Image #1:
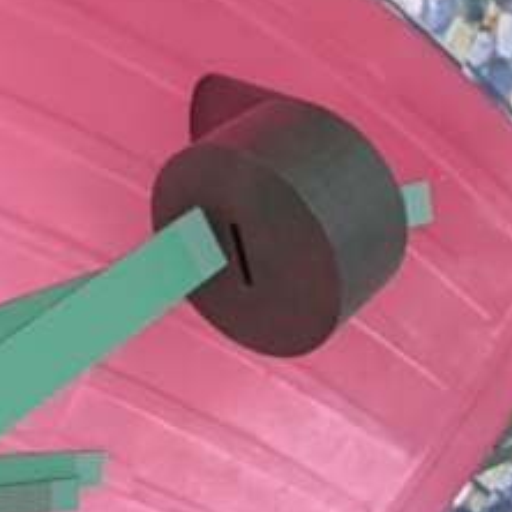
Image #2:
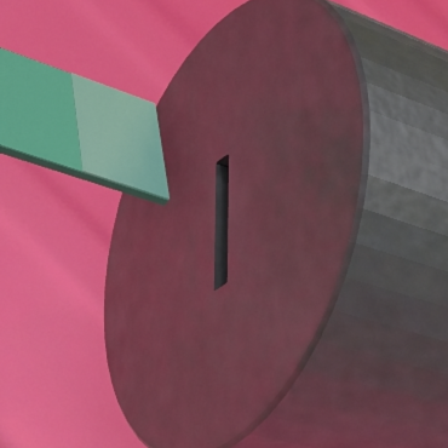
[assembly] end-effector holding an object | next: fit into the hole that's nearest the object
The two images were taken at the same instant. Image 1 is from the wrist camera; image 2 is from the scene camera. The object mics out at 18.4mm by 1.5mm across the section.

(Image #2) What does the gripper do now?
Roll the object 16° clockwise, as seen from its back end. Shift the object 7 mm down in the image and 7 mm towards the camera. Then push it straight in.
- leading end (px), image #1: [211, 235]
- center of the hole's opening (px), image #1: [241, 254]
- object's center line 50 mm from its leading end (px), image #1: [110, 307]
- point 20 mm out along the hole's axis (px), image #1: [206, 281]
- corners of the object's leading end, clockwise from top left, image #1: [195, 207], [198, 206], [227, 263], [223, 264]
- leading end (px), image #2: [159, 153]
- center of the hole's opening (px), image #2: [221, 221]
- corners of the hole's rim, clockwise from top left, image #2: [216, 162], [229, 153], [227, 282], [213, 291]
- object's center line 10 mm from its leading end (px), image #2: [94, 131]
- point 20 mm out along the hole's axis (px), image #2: [90, 181]
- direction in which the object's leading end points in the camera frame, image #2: [0.71, 0.20, 0.68]
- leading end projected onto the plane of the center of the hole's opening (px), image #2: [212, 170]
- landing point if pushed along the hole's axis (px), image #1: [226, 224]
